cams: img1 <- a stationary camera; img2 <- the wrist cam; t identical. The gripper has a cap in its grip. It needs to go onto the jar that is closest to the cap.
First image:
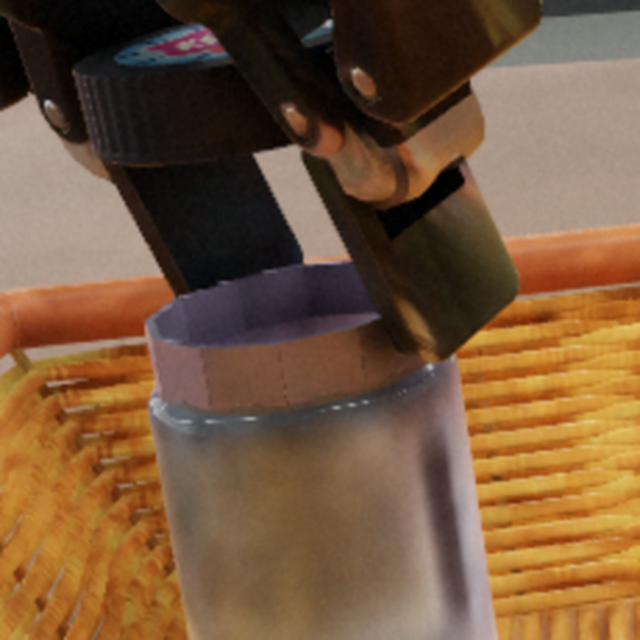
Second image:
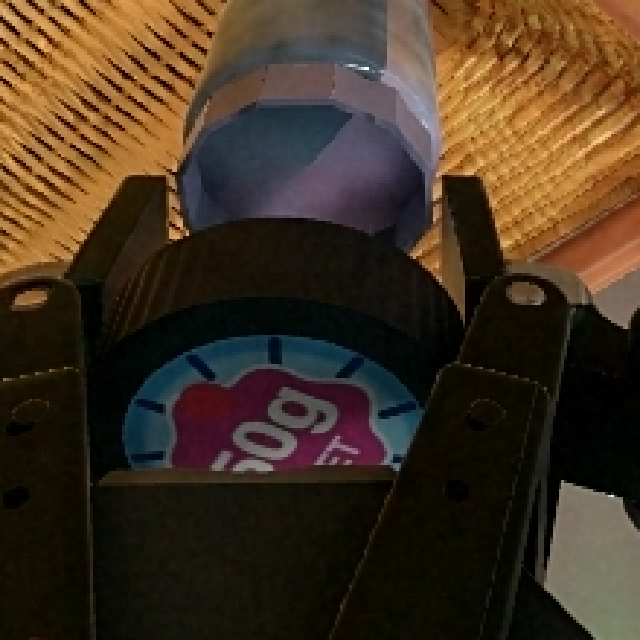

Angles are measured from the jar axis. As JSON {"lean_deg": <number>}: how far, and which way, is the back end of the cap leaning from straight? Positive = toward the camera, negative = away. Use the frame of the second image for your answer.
{"lean_deg": 4}
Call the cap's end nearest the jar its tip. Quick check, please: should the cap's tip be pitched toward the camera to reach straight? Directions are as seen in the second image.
Yes
